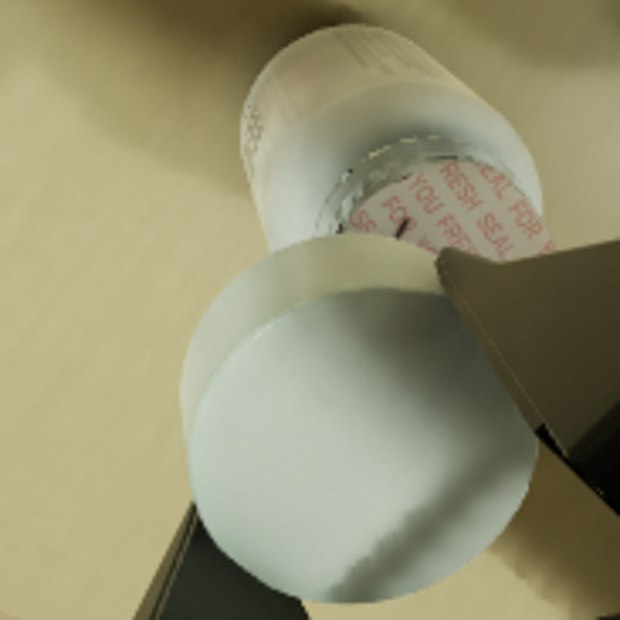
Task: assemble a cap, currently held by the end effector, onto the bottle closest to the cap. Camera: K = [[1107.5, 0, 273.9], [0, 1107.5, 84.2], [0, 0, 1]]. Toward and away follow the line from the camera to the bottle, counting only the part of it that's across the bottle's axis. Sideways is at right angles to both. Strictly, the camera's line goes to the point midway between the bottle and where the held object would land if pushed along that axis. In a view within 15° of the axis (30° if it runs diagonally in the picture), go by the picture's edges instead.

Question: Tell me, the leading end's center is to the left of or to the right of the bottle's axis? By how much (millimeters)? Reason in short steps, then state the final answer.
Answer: Leading end at (342, 383), bottle at (447, 277)
Gap along the axis ≈ 22.7 mm
Pushed straight on, it lands at (317, 312)
Its miss has a component of 132.1 px to the left
Scale that way ≈ 6.36 px/mm
Offset = 132.1 / 6.36 = 20.8 mm
Answer: Left, 20.8 mm

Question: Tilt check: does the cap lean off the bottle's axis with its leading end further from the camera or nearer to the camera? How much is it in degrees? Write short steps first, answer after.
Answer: If it were straight, the cap would be seen about 30° from end-on
It's seen about 31° from end-on
Its rear end leans 31 - 30 = 1° further from the camera, so its leading end points nearer to the camera
Answer: Nearer, 1°
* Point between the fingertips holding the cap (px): (358, 399)
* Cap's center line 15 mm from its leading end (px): (364, 444)
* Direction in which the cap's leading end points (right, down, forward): [-0.12, -0.24, 0.96]
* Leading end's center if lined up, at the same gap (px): (491, 343)
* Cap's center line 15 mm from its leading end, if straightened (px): (363, 443)
